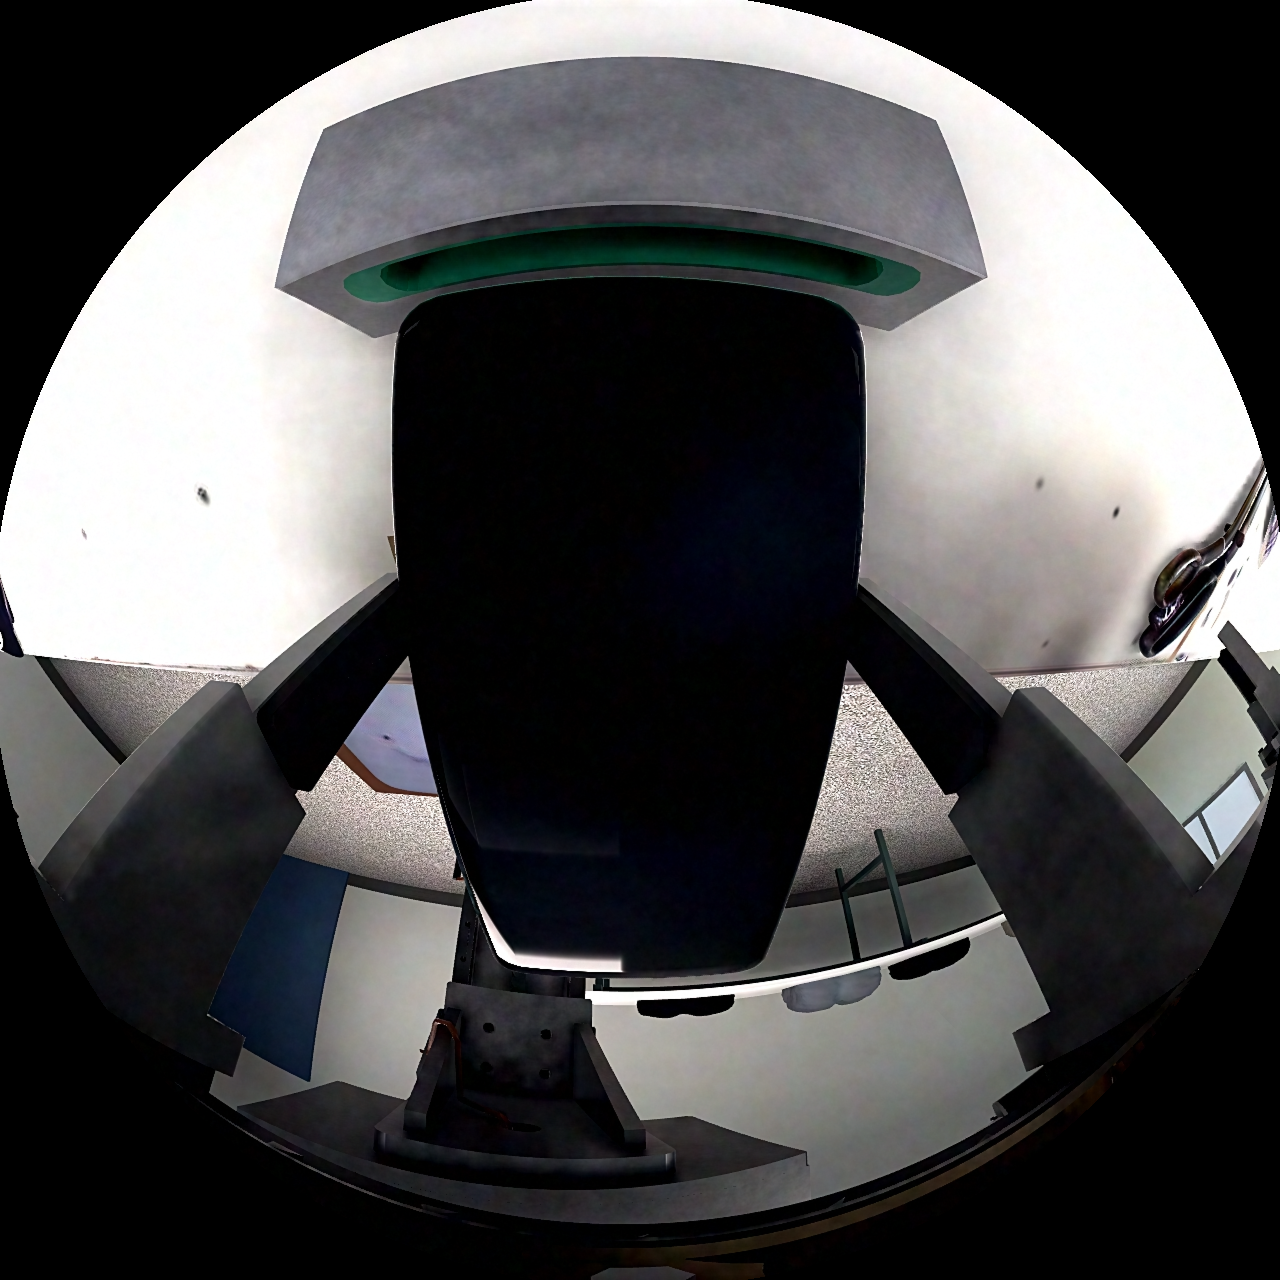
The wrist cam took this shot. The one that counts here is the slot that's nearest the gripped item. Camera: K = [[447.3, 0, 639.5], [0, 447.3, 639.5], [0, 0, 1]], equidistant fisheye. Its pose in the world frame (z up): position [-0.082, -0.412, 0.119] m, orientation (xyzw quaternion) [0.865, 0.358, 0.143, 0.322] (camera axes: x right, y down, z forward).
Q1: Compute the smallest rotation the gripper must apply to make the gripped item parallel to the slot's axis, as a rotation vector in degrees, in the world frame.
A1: [-1, -1, 1]
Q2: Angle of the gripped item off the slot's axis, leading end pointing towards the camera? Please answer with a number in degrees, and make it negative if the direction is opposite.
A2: 1
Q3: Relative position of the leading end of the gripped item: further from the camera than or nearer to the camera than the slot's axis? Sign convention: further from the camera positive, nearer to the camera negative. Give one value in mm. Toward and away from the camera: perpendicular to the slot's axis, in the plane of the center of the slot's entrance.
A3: 7.6
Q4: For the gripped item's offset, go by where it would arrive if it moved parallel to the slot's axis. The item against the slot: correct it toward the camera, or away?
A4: toward the camera
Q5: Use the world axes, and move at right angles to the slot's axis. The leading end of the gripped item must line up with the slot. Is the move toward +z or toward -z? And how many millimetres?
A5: +z, 7.0 mm
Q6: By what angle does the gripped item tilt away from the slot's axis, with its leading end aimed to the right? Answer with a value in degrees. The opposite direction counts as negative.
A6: 1
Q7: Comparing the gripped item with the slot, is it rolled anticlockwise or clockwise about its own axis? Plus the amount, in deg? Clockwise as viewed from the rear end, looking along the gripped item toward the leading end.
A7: clockwise, 1 degree
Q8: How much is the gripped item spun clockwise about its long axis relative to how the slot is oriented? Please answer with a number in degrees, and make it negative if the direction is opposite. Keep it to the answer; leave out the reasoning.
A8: 1
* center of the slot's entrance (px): (631, 245)
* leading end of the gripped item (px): (630, 280)
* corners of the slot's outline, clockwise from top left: (369, 271), (894, 264), (863, 289), (400, 295)
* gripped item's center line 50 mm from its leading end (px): (627, 561)
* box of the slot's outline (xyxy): [369, 264, 894, 295]
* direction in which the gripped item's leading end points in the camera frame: [0.01, -0.95, -0.31]
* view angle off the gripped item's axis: 62 degrees
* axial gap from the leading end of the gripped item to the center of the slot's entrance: 2.8 mm
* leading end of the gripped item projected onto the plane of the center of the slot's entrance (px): (630, 267)
